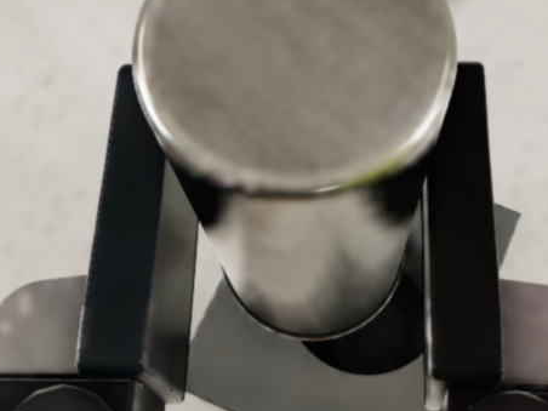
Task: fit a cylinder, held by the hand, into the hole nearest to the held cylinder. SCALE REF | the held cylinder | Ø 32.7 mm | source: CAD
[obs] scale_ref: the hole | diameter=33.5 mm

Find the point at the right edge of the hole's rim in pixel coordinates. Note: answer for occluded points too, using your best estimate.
(447, 289)

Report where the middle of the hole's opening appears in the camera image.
(365, 290)

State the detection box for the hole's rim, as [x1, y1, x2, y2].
[285, 212, 447, 374]

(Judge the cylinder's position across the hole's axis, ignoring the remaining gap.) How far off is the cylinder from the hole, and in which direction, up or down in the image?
2 mm up

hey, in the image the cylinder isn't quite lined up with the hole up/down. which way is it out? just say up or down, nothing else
up

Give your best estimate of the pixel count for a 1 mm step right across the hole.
4.9

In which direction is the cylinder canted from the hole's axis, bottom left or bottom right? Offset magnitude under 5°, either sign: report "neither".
neither

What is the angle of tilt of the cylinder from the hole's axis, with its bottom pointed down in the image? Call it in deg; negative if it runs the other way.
-0.4

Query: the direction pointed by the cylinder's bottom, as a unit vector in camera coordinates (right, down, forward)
[0.02, 0.41, 0.91]

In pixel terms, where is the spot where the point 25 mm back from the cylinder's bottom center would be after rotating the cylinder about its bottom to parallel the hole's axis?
(306, 206)

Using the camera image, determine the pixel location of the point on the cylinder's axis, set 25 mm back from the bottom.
(308, 207)

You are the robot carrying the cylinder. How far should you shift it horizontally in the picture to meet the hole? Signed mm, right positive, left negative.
+10 mm

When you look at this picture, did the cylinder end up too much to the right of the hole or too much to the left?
left

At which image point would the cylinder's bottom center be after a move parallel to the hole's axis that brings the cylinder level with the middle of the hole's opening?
(316, 280)

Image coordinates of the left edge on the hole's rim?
(284, 291)

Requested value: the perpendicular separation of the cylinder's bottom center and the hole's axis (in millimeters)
10
